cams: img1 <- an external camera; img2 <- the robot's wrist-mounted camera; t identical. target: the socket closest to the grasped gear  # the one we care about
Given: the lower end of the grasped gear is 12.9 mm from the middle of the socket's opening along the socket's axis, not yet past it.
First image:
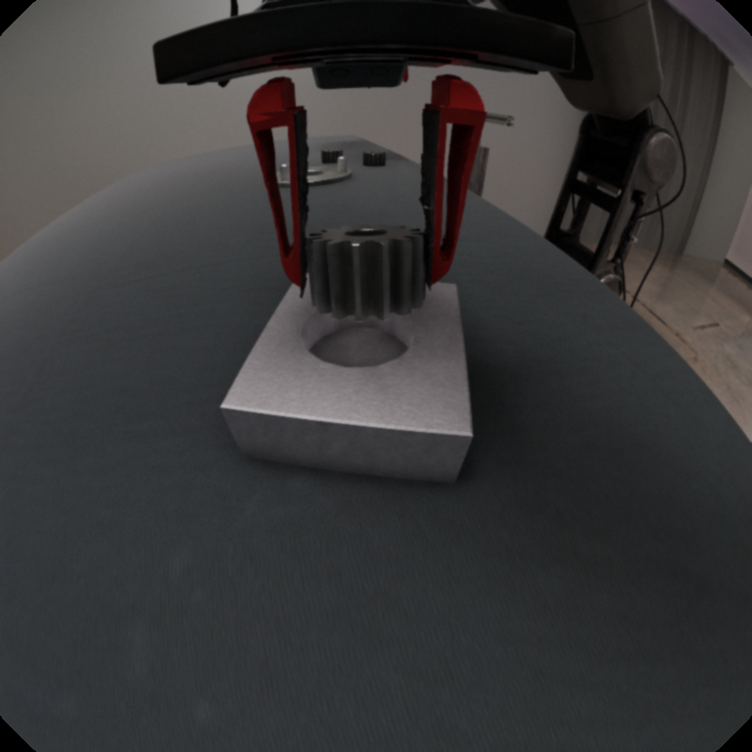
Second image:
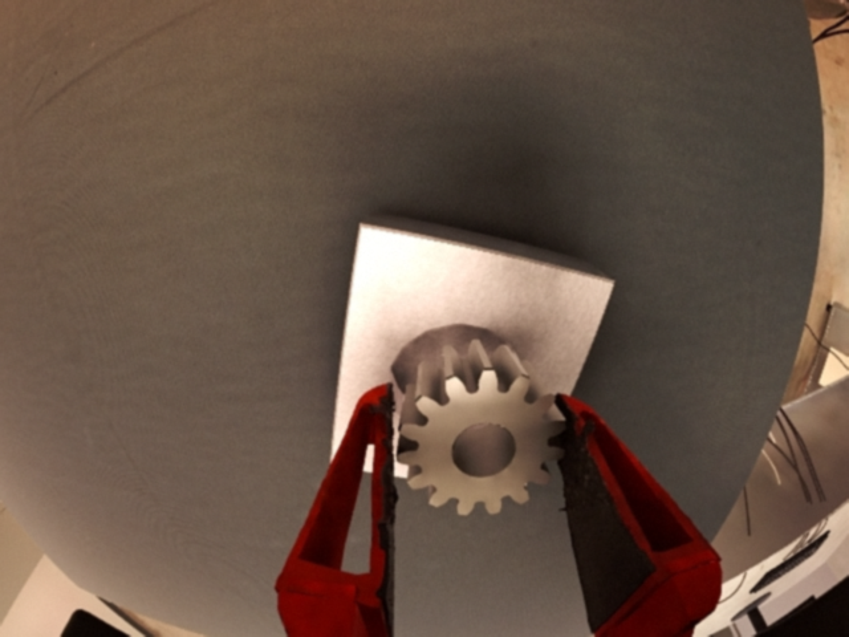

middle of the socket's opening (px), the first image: [358, 329]
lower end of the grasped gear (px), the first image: [368, 299]
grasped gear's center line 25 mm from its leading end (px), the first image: [366, 234]
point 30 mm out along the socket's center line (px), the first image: [357, 259]
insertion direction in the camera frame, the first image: [-0.02, 0.72, 0.69]
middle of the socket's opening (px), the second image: [456, 386]
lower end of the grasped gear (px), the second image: [473, 407]
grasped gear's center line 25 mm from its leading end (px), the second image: [483, 450]
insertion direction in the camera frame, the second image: [-0.01, -0.38, 0.92]
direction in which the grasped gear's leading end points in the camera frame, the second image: [0.02, -0.20, 0.98]
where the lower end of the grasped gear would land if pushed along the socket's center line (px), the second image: [468, 384]
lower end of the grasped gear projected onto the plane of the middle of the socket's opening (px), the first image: [368, 327]
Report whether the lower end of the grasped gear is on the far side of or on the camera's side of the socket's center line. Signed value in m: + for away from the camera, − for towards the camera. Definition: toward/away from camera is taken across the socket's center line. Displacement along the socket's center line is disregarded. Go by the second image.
-0.0001
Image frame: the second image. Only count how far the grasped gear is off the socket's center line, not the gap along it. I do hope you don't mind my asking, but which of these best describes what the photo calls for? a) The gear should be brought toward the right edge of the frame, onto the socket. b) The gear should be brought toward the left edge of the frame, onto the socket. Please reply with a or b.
b
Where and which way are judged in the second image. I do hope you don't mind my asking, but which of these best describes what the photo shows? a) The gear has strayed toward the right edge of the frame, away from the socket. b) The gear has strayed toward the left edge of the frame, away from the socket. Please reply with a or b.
a
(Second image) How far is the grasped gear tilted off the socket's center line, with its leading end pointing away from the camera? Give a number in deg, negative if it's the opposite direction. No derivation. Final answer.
11.0
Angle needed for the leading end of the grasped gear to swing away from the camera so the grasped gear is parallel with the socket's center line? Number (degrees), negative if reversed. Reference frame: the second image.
-11.0
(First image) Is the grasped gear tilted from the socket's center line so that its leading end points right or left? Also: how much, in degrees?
right, 2.1 degrees
